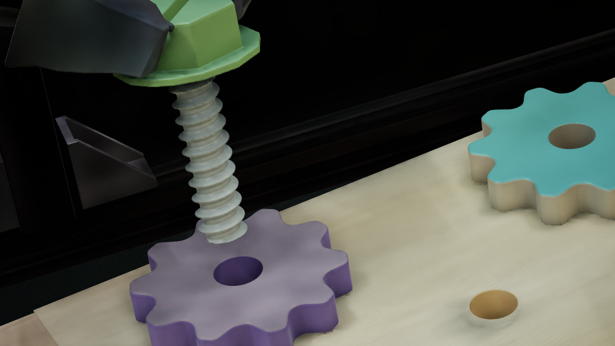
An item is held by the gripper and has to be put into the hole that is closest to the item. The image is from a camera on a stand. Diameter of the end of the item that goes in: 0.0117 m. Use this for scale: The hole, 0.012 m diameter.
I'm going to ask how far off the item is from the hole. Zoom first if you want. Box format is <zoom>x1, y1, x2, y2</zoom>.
<zoom>110, 40, 390, 320</zoom>
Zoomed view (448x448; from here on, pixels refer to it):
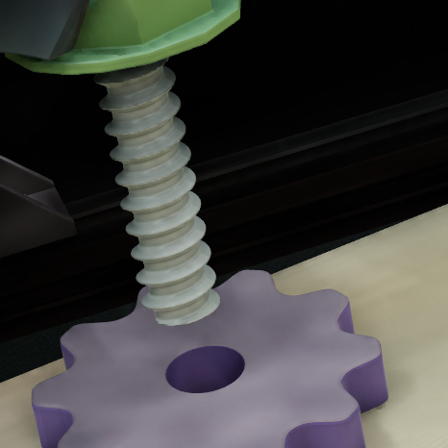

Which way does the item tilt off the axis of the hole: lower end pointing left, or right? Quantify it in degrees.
0.4° right

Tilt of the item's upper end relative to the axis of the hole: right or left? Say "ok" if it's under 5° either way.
ok

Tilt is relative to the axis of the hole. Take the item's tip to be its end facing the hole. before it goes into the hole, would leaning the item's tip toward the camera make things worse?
yes

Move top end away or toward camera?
toward

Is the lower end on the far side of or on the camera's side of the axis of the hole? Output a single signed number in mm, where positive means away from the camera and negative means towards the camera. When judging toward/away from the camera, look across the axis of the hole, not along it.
+1.3
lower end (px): (186, 311)
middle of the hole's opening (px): (205, 368)
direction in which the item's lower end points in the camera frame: [0.17, 0.91, 0.38]
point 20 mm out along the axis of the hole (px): (183, 259)
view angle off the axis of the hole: 55.0°

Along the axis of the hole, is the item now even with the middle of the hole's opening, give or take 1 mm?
no
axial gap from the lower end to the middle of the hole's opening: 10.0 mm
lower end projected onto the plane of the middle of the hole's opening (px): (197, 365)
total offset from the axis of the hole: 1.6 mm
